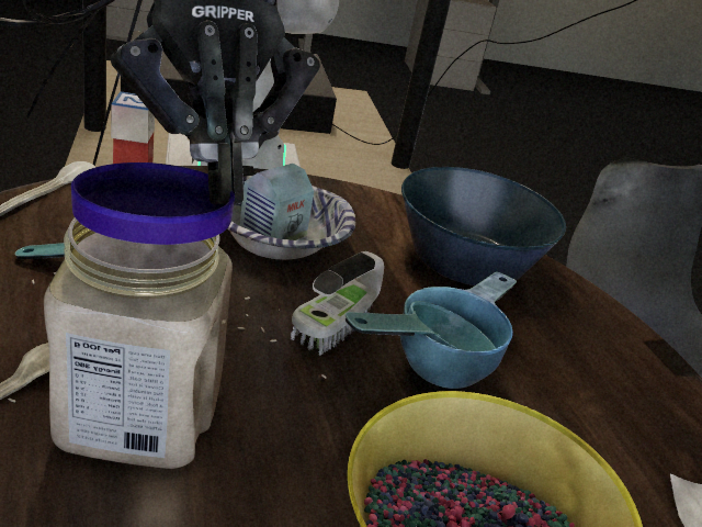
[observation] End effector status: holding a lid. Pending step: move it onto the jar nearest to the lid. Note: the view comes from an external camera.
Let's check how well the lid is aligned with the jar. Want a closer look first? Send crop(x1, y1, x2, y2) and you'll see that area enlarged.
crop(0, 70, 310, 380)
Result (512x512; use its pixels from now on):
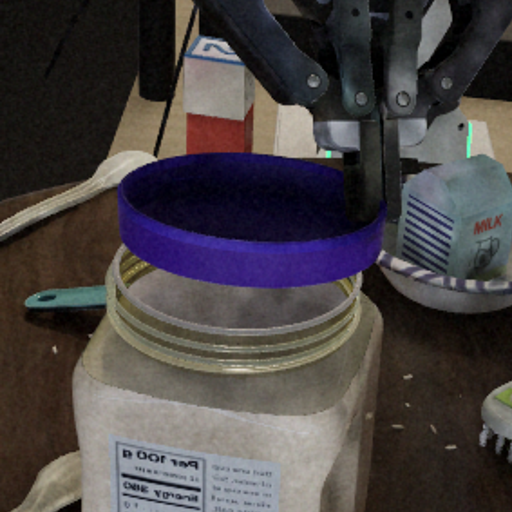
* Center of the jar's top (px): (240, 264)
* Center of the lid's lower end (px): (254, 237)
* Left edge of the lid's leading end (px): (119, 230)
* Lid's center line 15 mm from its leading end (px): (256, 199)
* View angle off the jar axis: 60°
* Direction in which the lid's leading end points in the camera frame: [-0.15, 0.90, 0.41]
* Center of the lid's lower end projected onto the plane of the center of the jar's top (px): (253, 255)

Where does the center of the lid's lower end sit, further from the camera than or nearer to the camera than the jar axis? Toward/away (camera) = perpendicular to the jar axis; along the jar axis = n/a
Further

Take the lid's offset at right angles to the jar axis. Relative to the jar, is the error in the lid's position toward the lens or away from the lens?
Away from the lens

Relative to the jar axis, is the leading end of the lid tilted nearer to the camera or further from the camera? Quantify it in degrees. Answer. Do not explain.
Nearer, 7°

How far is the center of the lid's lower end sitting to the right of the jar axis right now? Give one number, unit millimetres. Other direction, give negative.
+4.5

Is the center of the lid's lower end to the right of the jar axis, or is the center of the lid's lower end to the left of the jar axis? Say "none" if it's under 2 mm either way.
Right

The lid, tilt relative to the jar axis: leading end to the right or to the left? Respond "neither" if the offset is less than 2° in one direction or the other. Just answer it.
neither
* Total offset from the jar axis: 8.7 mm
